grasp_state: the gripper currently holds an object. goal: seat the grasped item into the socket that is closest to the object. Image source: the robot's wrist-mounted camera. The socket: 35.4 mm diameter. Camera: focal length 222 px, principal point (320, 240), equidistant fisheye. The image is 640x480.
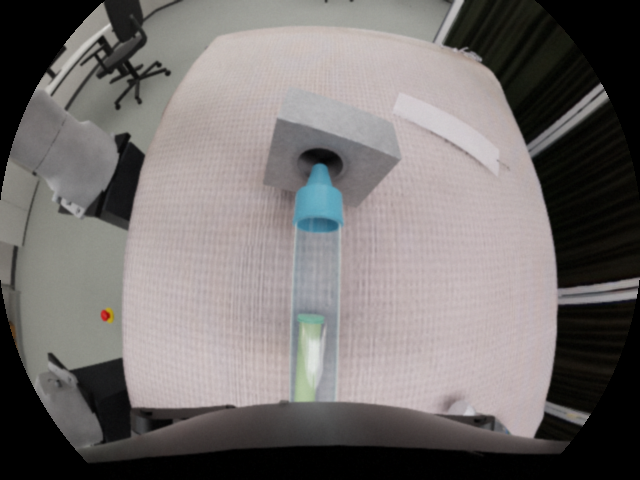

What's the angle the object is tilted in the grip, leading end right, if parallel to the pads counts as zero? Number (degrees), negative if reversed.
0
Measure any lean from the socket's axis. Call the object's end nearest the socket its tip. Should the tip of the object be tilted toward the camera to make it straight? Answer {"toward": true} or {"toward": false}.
{"toward": false}
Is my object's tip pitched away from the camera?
No.
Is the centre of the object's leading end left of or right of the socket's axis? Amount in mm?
Right, 0.2 mm
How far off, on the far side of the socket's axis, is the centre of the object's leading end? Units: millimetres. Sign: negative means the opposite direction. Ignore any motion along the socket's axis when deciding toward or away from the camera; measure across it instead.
0.4
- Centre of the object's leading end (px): (320, 167)
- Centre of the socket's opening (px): (319, 165)
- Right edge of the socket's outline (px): (342, 167)
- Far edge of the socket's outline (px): (318, 179)
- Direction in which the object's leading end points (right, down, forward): [0.03, -0.96, 0.28]
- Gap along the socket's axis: 1.7 mm
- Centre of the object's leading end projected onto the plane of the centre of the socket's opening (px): (320, 165)
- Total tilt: 9 deg
